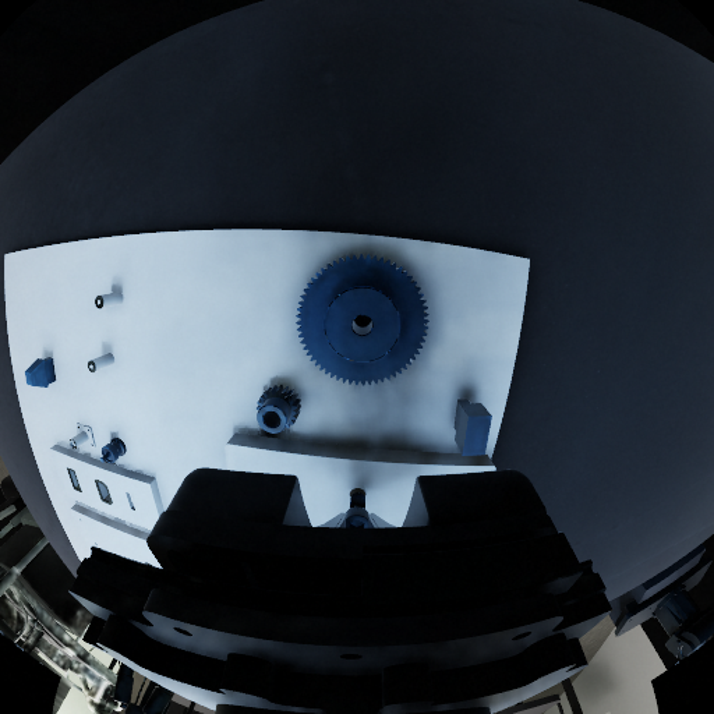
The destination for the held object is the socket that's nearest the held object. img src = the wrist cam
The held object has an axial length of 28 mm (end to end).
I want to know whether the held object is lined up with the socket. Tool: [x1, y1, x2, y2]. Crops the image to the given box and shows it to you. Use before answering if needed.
[290, 450, 430, 590]
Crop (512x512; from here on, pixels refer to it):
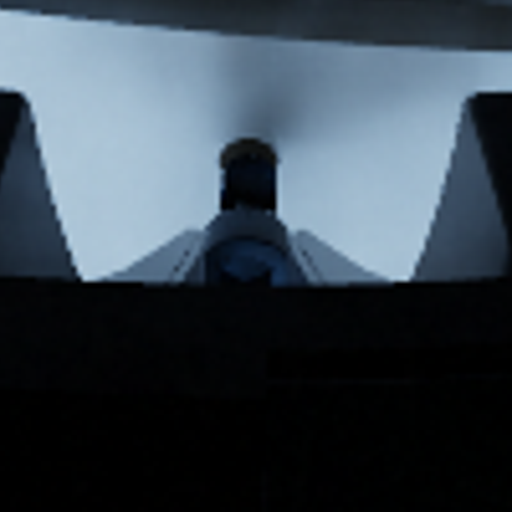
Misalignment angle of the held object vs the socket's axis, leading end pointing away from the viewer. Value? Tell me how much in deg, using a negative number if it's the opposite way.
10
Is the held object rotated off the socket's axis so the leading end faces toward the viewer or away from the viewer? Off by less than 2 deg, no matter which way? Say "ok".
away
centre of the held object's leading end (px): (249, 175)
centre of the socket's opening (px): (248, 162)
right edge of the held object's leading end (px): (276, 176)
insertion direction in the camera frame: [0.03, -0.25, 0.97]
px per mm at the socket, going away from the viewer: 5.1
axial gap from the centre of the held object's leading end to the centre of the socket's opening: 3.0 mm
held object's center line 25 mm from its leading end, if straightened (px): (245, 289)
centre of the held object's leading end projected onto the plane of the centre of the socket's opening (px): (249, 163)
